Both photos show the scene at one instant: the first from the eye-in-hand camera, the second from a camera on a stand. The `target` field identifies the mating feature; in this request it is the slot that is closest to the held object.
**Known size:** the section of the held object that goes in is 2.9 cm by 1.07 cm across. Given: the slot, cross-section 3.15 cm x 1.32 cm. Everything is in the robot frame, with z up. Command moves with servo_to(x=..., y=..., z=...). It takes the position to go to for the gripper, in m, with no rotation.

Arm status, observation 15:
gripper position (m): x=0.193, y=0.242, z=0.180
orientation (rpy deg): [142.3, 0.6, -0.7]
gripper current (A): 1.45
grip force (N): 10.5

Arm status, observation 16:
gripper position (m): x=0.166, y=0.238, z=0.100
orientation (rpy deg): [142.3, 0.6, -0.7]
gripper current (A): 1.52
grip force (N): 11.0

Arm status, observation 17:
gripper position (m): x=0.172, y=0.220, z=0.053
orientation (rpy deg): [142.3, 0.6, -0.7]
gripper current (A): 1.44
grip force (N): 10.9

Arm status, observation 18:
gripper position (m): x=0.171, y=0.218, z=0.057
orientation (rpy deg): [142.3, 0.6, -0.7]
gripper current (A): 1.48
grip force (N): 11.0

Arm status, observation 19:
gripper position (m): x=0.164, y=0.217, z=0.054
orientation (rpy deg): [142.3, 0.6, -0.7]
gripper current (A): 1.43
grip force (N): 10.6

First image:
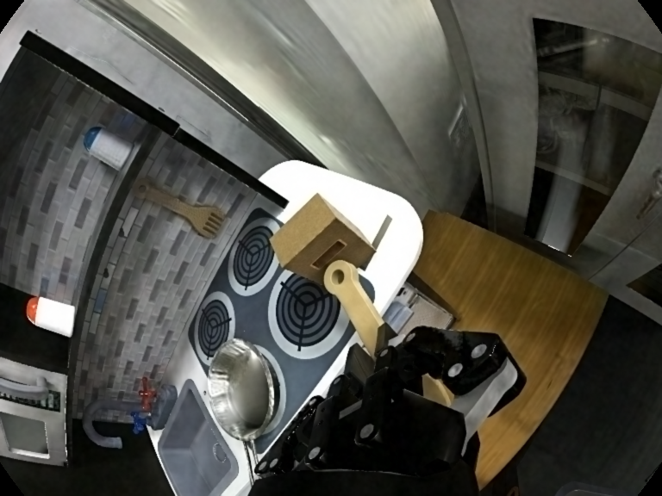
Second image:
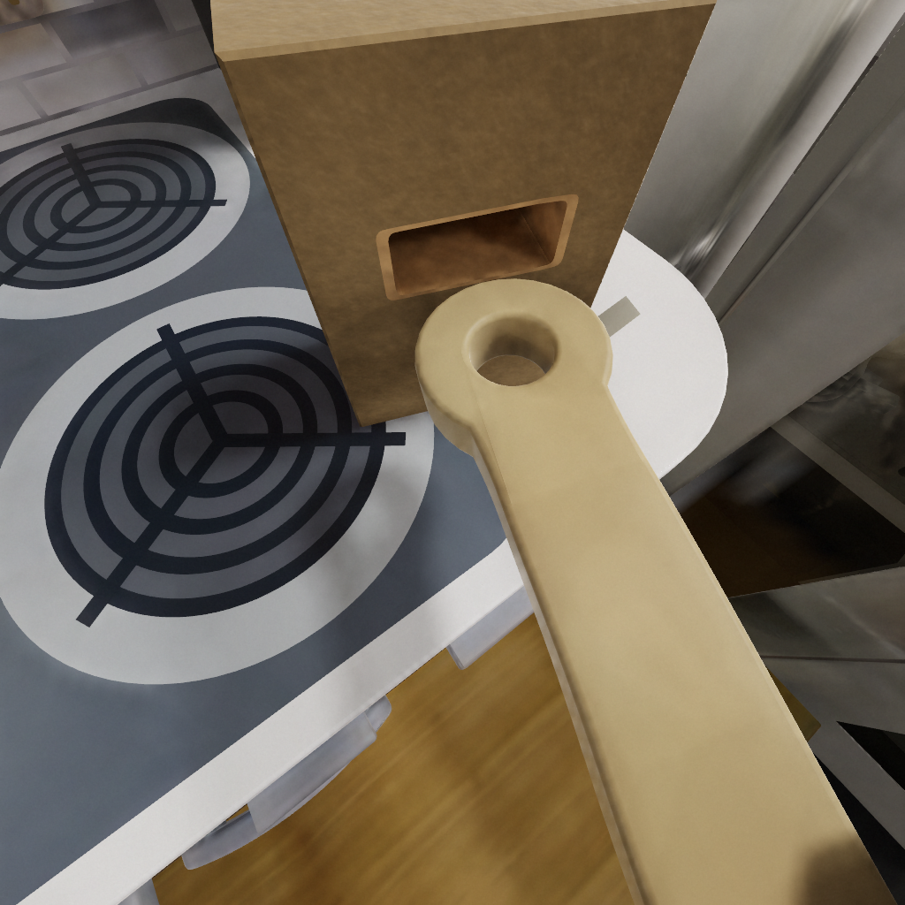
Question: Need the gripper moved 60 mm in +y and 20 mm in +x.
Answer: servo_to(x=0.184, y=0.277, z=0.054)

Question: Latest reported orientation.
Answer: [142.3, 0.6, -0.7]
